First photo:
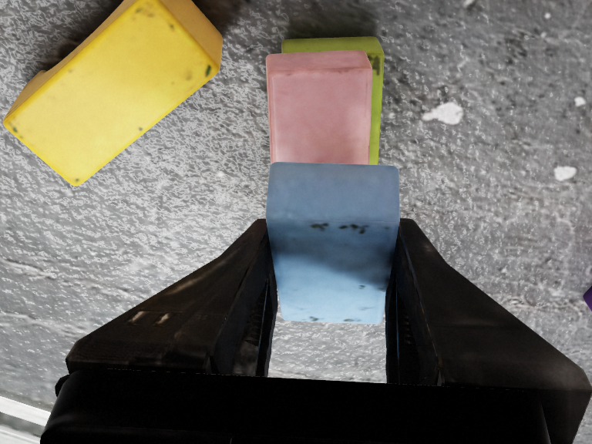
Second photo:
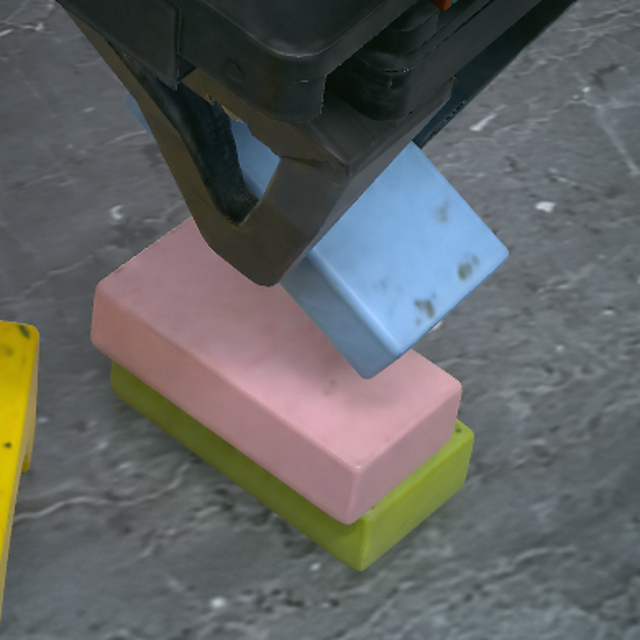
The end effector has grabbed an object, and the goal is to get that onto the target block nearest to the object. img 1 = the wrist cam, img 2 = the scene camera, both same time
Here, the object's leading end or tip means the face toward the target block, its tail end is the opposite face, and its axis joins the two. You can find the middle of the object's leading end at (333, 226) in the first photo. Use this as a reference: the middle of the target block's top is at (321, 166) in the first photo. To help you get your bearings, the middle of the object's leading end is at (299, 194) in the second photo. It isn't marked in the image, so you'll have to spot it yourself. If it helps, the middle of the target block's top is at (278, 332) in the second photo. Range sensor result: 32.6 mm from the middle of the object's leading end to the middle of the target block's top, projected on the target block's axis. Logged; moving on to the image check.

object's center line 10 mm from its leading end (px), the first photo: (332, 261)
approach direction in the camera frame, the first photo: [-0.07, -0.55, 0.83]
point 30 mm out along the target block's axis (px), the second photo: (298, 206)
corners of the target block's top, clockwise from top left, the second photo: (91, 283), (203, 203), (468, 382), (359, 472)
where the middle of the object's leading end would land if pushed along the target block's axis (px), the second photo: (277, 332)
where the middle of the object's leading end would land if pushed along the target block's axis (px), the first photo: (321, 165)
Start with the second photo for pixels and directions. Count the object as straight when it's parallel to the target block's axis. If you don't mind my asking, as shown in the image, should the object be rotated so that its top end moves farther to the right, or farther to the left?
Its top end should move 18° farther to the left.
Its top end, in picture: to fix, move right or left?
left
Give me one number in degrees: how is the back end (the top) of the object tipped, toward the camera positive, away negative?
+23°
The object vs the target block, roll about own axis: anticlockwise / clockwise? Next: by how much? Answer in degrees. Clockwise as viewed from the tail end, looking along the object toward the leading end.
1° anticlockwise
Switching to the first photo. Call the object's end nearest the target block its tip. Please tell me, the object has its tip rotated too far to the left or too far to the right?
Too far to the right.
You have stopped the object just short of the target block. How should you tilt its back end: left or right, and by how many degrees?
Right, 12°
